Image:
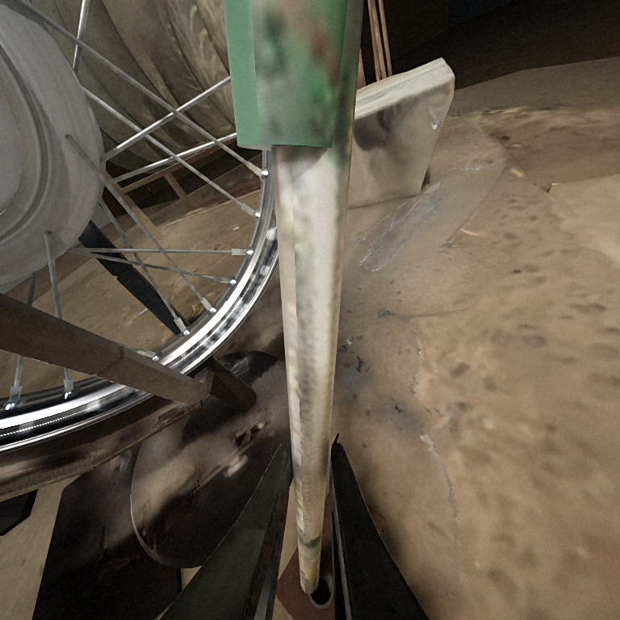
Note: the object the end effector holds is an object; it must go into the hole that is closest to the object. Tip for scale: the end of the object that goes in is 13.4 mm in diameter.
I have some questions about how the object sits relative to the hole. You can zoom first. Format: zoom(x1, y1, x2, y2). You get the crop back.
zoom(250, 520, 350, 620)
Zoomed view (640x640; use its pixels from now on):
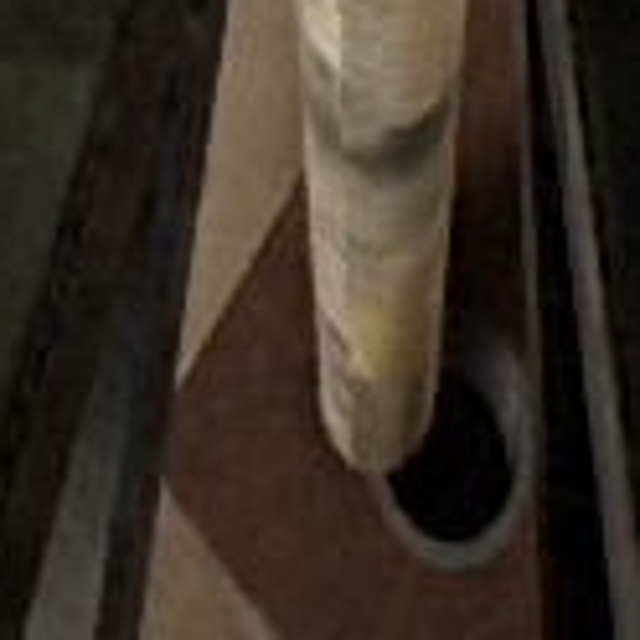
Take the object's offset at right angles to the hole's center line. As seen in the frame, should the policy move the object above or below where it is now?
Below
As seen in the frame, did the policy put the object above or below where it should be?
Above
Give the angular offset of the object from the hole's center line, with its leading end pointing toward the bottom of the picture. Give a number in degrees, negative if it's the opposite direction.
+1
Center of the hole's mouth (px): (449, 430)
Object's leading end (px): (378, 384)
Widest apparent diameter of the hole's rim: 217 px
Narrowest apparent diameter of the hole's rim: 141 px
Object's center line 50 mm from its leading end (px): (381, 251)
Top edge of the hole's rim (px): (446, 323)
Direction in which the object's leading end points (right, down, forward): [-0.01, 0.86, 0.51]
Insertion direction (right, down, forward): [-0.01, 0.85, 0.52]
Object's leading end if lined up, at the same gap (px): (449, 427)
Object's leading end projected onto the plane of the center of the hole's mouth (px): (378, 387)
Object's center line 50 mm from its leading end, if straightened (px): (384, 260)
